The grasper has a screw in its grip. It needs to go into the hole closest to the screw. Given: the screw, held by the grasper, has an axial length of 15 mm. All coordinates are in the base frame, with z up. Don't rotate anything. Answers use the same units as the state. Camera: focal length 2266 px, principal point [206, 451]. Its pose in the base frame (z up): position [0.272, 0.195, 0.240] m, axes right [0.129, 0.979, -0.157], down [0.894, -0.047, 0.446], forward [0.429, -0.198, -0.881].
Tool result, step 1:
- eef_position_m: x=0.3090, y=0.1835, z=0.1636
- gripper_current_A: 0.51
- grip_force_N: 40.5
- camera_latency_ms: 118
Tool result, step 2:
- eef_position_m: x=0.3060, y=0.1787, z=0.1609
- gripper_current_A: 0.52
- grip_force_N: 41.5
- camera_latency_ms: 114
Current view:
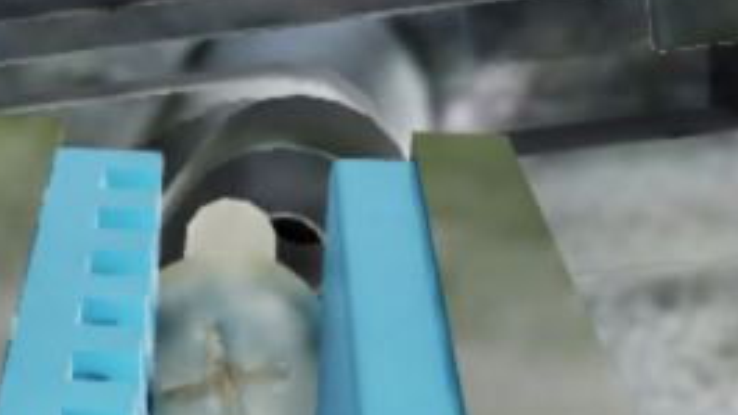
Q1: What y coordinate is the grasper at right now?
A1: 0.1787 m
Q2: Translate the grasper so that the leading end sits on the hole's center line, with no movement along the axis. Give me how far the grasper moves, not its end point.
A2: x=0.0044, y=0.0009, z=0.0000
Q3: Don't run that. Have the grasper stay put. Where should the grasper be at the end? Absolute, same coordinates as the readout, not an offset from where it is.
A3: x=0.3060, y=0.1787, z=0.1609
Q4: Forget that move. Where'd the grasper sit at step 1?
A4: x=0.3090, y=0.1835, z=0.1636
